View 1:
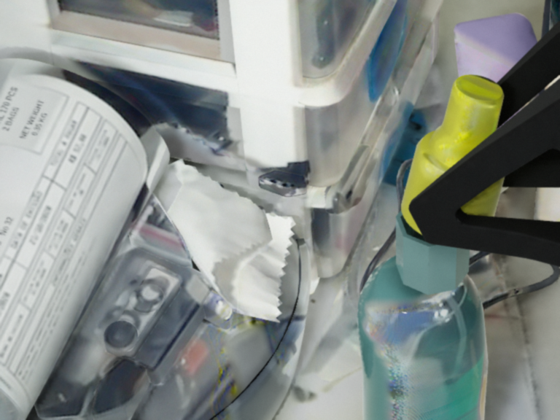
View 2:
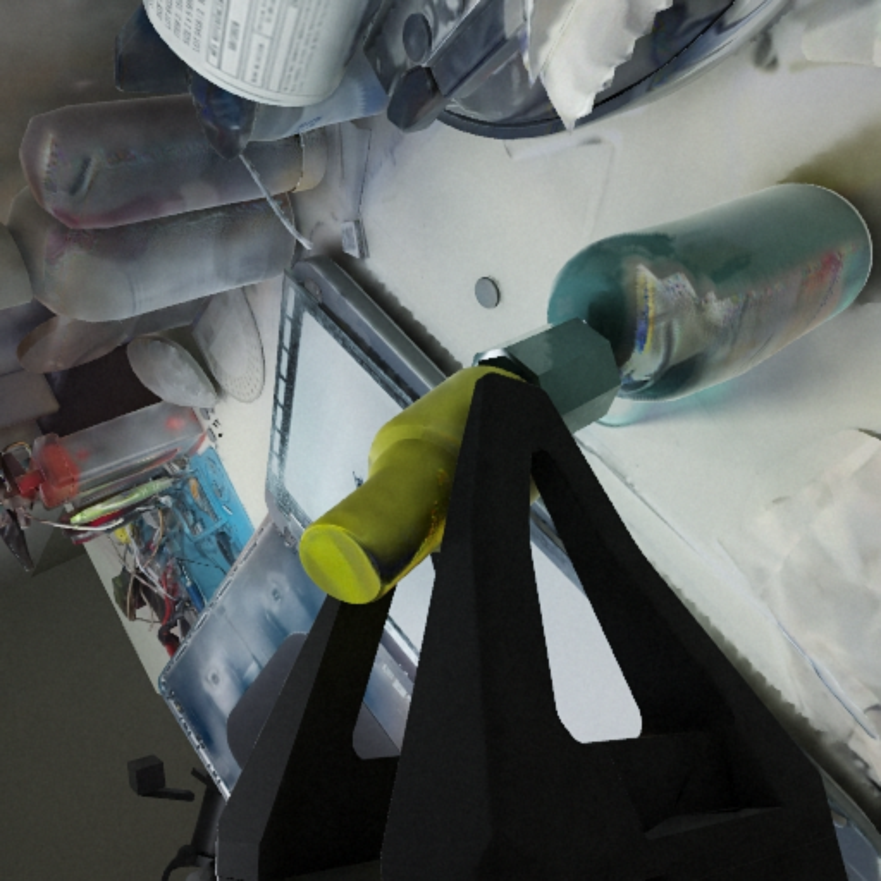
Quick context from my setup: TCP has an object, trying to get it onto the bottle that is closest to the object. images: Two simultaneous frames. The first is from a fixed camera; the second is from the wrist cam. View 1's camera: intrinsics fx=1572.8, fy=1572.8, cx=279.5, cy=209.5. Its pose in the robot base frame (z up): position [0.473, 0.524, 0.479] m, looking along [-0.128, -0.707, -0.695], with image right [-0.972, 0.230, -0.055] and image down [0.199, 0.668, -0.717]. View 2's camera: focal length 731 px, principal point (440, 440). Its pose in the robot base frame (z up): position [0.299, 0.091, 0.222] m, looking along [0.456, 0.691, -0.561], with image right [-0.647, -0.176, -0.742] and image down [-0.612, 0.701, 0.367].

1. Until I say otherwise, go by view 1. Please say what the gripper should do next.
Tilt the object's rear end 10.9° left and 8.4° towards the camera, pivoting on its leading end. Shift the object 4.0 mm left and 2.4 mm away from the camera. Then slide it straight on.
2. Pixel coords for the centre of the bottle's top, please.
(433, 219)
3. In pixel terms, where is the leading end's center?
(445, 217)
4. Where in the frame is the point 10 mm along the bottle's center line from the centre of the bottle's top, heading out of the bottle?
(433, 197)
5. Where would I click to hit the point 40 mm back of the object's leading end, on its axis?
(473, 112)
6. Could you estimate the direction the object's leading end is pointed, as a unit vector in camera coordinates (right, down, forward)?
[-0.15, 0.79, 0.59]
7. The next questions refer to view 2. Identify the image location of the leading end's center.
(500, 430)
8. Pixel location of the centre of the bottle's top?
(506, 403)
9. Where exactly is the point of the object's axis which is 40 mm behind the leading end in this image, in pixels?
(375, 537)
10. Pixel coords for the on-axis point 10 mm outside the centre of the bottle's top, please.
(470, 420)
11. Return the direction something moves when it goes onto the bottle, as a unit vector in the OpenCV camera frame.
[0.74, -0.37, 0.56]
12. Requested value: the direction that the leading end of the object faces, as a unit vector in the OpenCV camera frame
[0.56, -0.44, 0.70]
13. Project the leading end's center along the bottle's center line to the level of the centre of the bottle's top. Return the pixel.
(512, 424)
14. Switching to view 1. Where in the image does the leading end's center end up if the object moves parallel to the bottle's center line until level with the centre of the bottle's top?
(445, 225)
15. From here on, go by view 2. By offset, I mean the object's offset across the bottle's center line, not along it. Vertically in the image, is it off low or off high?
Low
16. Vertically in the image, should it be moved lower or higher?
Higher
